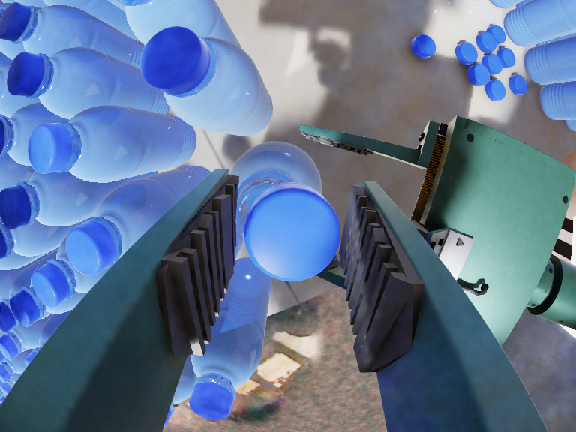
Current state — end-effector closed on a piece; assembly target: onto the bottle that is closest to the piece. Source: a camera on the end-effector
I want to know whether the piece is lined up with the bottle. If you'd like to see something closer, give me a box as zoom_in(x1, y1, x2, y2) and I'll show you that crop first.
zoom_in(190, 130, 370, 310)
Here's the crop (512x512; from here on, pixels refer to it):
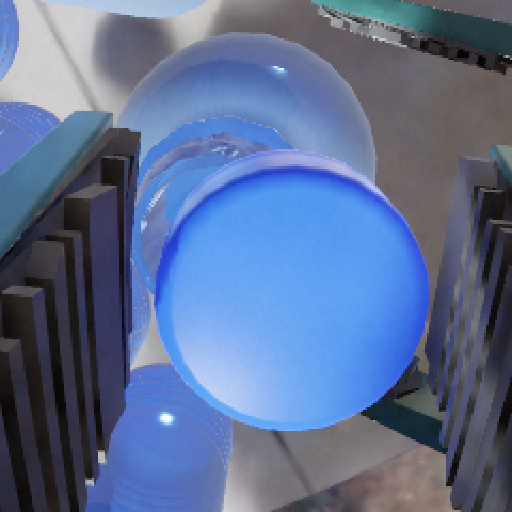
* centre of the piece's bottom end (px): (286, 274)
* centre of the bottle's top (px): (215, 241)
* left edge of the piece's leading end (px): (160, 276)
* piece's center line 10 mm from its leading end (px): (292, 298)
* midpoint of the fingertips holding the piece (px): (292, 242)
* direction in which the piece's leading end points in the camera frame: [-0.05, -0.21, 0.98]
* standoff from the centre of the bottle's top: 17.0 mm
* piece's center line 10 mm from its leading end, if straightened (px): (285, 303)
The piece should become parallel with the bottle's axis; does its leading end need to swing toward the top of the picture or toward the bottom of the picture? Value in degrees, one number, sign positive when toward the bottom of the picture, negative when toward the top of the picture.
-3
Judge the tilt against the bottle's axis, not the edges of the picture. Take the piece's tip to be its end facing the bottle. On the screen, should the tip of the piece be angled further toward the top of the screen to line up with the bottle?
Yes
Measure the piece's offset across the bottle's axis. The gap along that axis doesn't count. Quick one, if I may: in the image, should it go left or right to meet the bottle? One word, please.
left
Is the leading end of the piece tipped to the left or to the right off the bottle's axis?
left
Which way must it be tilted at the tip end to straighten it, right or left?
right
